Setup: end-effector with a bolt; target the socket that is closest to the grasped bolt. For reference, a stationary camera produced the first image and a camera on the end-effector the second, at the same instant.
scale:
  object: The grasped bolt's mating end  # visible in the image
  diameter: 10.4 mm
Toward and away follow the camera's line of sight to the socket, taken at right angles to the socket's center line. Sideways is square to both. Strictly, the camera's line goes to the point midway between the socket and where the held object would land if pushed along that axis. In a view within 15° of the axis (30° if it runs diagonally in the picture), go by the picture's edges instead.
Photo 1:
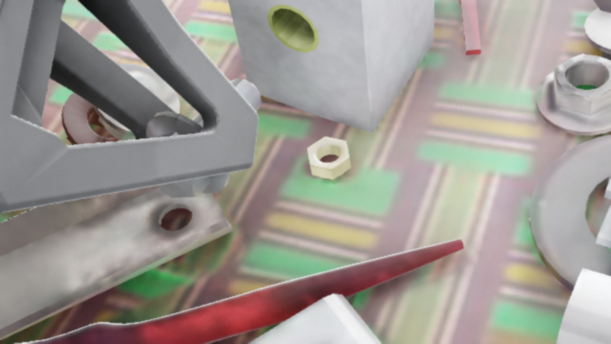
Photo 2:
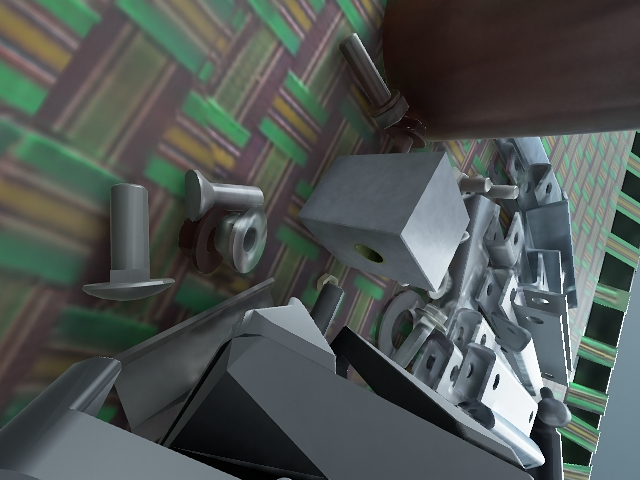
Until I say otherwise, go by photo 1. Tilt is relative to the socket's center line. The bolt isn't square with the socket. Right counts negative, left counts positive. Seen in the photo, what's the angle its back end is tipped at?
4°

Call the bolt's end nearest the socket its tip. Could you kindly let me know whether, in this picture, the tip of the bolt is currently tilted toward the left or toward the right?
The tip is tilted toward the right.

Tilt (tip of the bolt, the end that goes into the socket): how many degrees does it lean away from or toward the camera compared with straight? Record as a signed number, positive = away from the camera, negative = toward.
6°

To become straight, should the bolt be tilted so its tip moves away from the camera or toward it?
It should be tilted so its tip moves toward the camera.

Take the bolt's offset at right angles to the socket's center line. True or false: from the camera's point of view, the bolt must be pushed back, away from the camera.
False
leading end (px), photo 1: [247, 91]
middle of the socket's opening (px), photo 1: [293, 28]
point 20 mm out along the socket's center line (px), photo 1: [253, 75]
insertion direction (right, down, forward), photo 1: [0.51, -0.71, 0.49]
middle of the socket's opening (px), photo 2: [369, 254]
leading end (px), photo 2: [335, 287]
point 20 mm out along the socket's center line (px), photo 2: [348, 291]
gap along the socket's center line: 0.0212 m
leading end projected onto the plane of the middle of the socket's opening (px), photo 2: [357, 248]
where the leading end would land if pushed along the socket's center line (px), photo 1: [288, 42]
